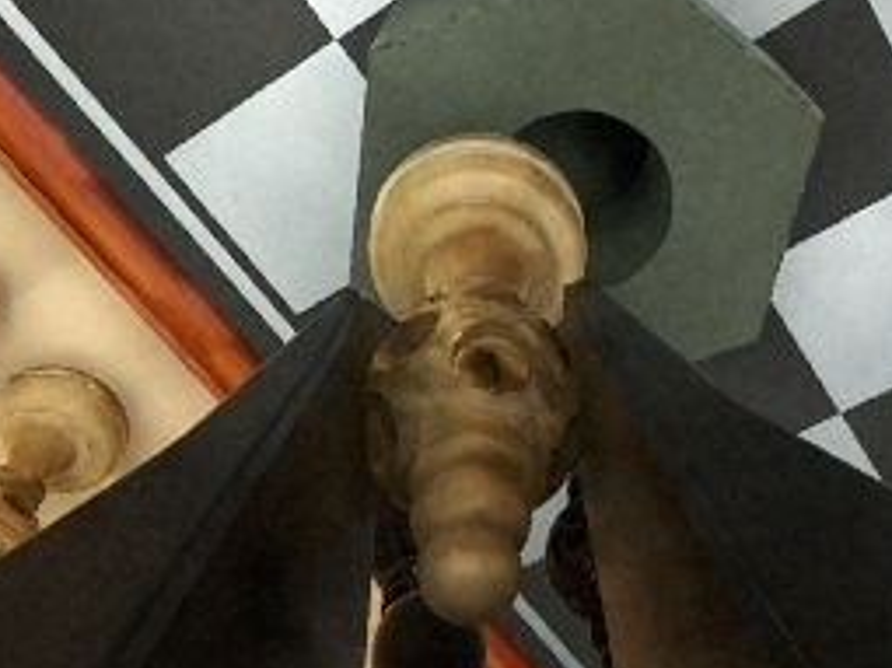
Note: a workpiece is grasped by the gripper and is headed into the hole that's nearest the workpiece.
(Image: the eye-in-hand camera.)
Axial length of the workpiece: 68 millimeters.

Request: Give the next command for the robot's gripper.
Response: Shift the workpiece 13.7 mm right and 3.9 mm to the far side. Then guide it straight in.
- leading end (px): (479, 231)
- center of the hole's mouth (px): (576, 206)
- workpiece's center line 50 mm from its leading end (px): (468, 466)
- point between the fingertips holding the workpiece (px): (458, 316)
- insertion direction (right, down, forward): [0.02, -0.43, 0.90]
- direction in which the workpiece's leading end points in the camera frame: [0.01, -0.43, 0.90]
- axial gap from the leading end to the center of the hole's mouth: 15.9 mm
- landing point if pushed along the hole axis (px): (482, 186)
